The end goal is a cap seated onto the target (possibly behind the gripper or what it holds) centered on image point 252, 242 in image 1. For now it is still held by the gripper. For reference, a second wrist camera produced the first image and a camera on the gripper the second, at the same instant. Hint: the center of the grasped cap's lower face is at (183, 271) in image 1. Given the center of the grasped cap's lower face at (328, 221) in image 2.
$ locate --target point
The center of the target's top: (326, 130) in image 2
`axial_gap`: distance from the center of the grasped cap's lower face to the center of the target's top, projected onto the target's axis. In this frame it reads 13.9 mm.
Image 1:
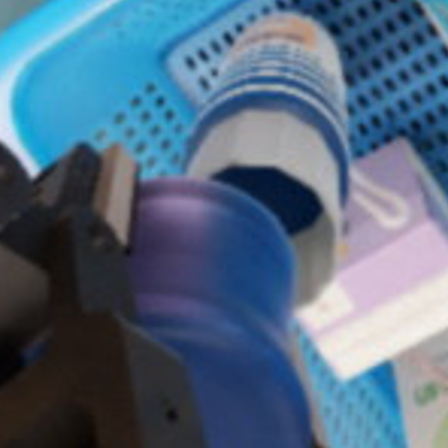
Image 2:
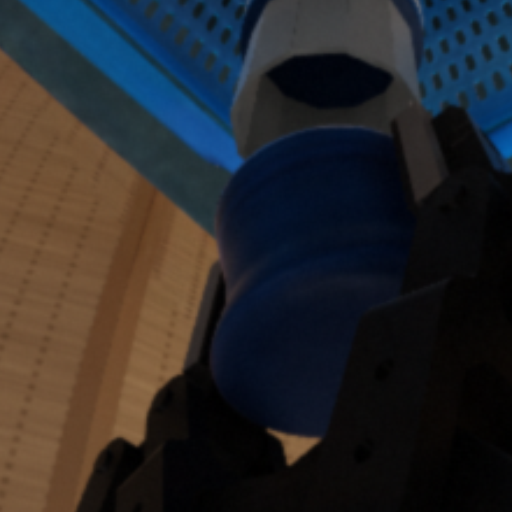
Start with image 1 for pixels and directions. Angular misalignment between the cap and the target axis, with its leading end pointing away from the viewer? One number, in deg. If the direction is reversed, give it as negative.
-9
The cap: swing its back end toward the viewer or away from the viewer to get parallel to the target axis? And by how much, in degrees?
9 deg toward
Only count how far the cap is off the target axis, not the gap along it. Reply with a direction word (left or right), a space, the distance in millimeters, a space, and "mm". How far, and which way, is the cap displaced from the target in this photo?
left 12.7 mm
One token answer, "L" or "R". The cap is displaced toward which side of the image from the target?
L
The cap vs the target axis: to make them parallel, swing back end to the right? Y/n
no
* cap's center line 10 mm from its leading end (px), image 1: (176, 308)
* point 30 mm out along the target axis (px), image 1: (237, 324)
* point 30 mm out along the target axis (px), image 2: (320, 234)
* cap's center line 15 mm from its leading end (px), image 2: (340, 272)
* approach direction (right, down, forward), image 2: [0.00, -0.76, 0.66]
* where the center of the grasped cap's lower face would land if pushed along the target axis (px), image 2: (330, 177)
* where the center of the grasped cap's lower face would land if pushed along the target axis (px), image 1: (195, 238)
